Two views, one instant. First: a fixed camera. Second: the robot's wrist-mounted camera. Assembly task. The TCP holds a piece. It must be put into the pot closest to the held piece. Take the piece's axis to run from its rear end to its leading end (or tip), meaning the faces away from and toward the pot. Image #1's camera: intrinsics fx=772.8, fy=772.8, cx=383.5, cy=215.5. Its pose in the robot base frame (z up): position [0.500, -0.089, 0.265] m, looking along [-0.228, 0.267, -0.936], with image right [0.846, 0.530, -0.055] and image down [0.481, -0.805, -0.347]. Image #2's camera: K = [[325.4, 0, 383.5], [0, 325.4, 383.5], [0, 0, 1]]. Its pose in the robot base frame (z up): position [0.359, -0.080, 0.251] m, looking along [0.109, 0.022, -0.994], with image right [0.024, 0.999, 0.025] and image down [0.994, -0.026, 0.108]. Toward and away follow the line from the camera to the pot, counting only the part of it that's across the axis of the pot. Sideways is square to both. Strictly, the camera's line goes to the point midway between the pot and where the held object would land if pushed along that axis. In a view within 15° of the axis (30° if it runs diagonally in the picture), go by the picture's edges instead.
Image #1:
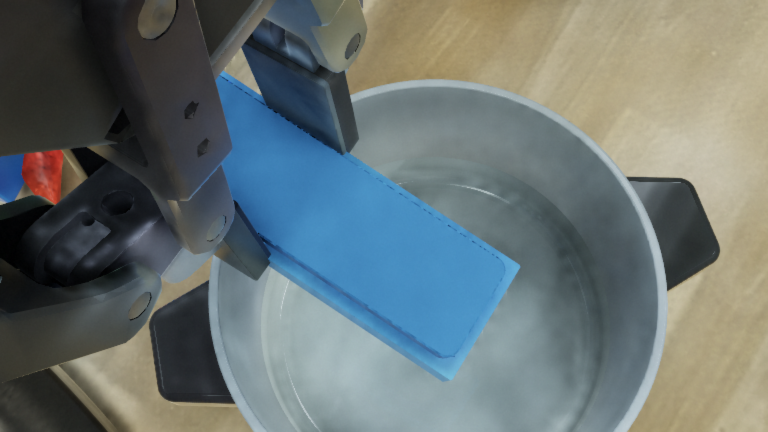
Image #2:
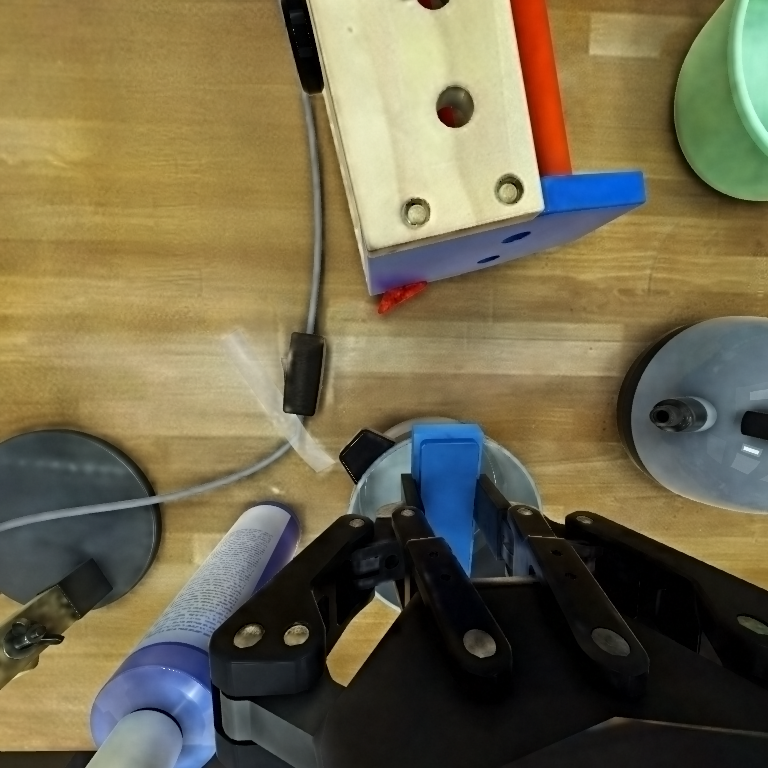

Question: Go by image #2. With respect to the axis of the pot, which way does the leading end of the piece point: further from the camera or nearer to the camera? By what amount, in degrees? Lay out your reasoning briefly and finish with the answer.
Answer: If it were straight, the piece would be seen about 29° from end-on
It's seen about 40° from end-on
Its rear end leans 40 - 29 = 11° further from the camera, so its leading end points nearer to the camera
Answer: nearer, 11 degrees
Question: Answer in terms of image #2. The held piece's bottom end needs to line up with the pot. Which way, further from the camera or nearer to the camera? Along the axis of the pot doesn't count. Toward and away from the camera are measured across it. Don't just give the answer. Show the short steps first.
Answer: Image #2: leading end at (440, 507), pot at (445, 529)
Image #1: leading end at (312, 217), pot at (433, 279)
Let g be the gap along the axis, d the offset away from image #2's camera, and s the offset to the right in image #2
s ≈ 1.8 mm
In image #2 it looks -10.4 mm out along the axis: 0.53 g + 0.85 d - 0.01 s = -10.4
In image #1 it looks -29.6 mm across the axis (right is positive): 0.99 d + 0.17 s = -29.6
Solving: g = 28.9 mm, d = -30.2 mm
Answer: further
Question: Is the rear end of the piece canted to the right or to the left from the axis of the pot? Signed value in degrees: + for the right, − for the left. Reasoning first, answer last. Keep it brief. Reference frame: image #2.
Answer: Leading end at (440, 507)
10 mm back along its center line: (444, 521)
If it were straight, that would be at (444, 517)
The difference has a component of 1.5 px to the left
At about 2.02 px/mm, that's 1.5 / 2.02 = 0.7 mm
Its rear end leans asin(0.7 / 10) = 4° that way, so its leading end points to the right
Answer: -4
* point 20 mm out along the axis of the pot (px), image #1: (434, 257)
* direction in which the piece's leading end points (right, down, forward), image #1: [-0.11, 0.24, 0.96]
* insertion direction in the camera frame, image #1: [0.05, 0.35, 0.94]
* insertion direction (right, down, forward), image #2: [-0.03, -0.11, 0.99]
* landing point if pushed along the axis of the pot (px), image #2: (431, 484)
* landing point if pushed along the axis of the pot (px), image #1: (327, 253)
